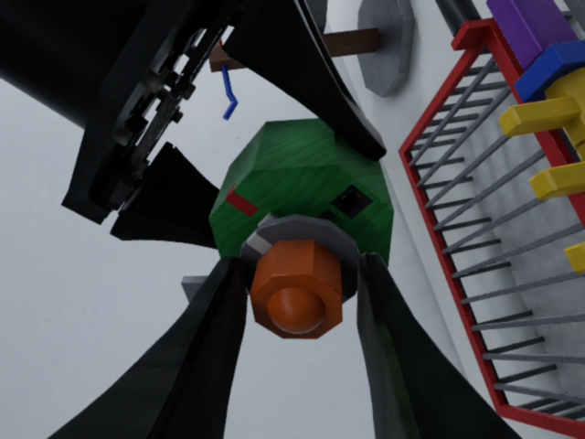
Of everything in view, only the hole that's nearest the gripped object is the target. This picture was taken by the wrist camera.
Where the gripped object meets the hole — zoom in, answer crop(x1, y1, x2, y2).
crop(180, 160, 410, 390)
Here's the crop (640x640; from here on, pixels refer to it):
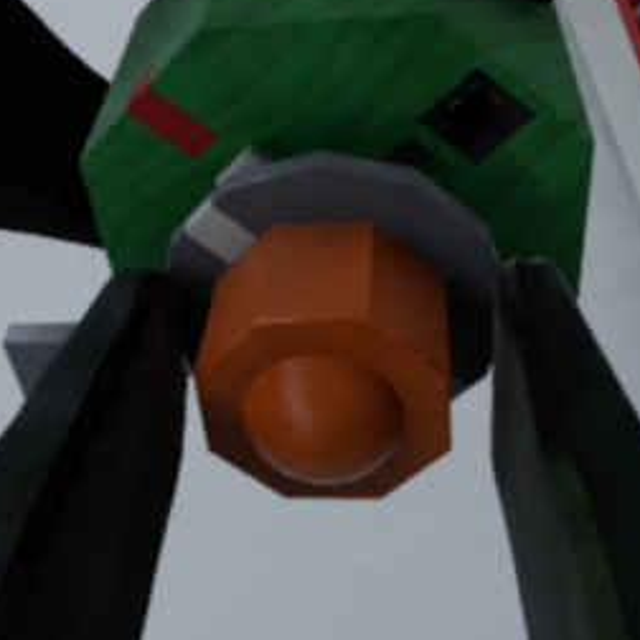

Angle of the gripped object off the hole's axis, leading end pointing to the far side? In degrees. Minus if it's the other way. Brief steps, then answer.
Leading end at (339, 232)
30 mm back along its center line: (325, 402)
If it were straight, that would be at (331, 419)
The difference has a component of 16.4 px to the near side
At about 6.09 px/mm, that's 16.4 / 6.09 = 2.7 mm
Its tail end leans asin(2.7 / 30) = 5° that way, so its leading end points to the far side
Answer: 5

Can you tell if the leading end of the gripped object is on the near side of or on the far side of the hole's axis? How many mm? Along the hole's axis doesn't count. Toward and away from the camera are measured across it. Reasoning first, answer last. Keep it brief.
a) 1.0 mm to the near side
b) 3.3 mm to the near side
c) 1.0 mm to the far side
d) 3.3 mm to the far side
Leading end at (339, 232), hole at (338, 233)
Gap along the axis ≈ 3.5 mm
Pushed straight in, it lands at (340, 215)
Its miss has a component of 18.6 px to the near side
Scale that way ≈ 5.64 px/mm
Offset = 18.6 / 5.64 = 3.3 mm
Answer: b

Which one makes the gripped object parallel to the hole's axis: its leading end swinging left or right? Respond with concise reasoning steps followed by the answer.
Leading end at (339, 232)
30 mm back along its center line: (325, 402)
If it were straight, that would be at (331, 419)
The difference has a component of 7.6 px left
At about 9.46 px/mm, that's 7.6 / 9.46 = 0.8 mm
Its tail end leans asin(0.8 / 30) = 2° that way, so its leading end points right
Answer: left
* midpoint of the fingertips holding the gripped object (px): (335, 320)
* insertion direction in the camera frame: [0.05, -0.61, 0.79]
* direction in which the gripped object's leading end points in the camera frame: [0.08, -0.53, 0.84]
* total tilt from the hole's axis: 5°
